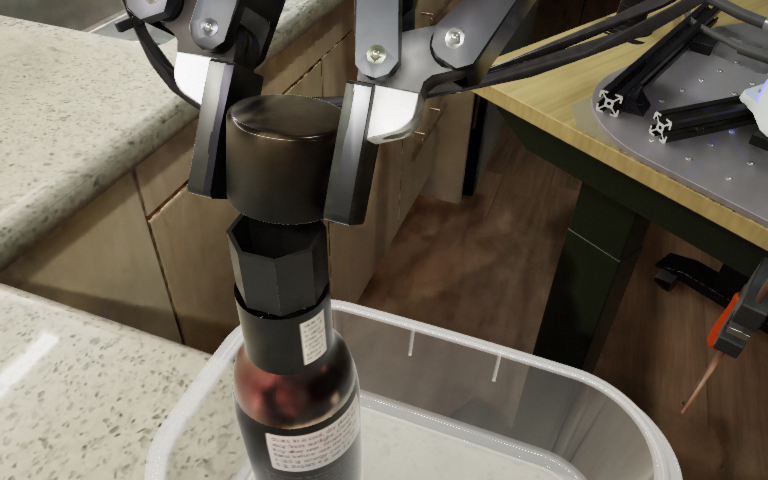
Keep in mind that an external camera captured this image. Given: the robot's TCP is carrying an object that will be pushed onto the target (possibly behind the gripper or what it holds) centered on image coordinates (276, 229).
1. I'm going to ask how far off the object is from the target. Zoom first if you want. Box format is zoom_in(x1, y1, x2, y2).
zoom_in(190, 40, 440, 290)
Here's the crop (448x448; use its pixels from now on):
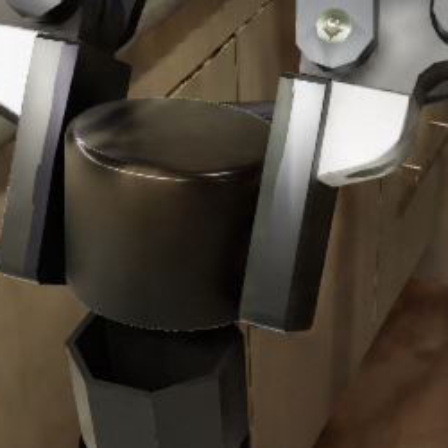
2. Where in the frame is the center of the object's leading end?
[172, 279]
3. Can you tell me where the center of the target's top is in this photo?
[154, 338]
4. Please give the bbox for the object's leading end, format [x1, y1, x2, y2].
[66, 235, 275, 331]
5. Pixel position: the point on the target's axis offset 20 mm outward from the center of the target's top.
[142, 237]
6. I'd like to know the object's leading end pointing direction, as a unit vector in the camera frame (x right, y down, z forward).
[-0.11, 0.85, 0.52]
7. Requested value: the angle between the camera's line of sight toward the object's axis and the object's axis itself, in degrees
62
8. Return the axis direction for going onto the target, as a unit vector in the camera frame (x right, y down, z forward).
[-0.02, 0.76, 0.65]
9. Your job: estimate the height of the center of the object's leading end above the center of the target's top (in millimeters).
6.8
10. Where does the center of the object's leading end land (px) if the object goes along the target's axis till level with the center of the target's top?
[176, 312]
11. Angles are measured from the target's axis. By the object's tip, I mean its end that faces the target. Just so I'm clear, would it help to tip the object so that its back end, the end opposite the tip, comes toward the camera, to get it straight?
Yes
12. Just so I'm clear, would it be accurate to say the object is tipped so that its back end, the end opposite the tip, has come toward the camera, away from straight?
No
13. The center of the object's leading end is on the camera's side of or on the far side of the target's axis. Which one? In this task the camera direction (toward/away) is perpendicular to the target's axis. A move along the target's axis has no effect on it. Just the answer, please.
far side
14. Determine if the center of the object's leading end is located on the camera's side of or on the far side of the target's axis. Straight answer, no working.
far side
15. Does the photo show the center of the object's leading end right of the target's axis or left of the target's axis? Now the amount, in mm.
4.0 mm right
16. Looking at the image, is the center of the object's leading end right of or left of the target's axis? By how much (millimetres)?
4.0 mm right
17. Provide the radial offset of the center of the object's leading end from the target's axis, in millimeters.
7.6
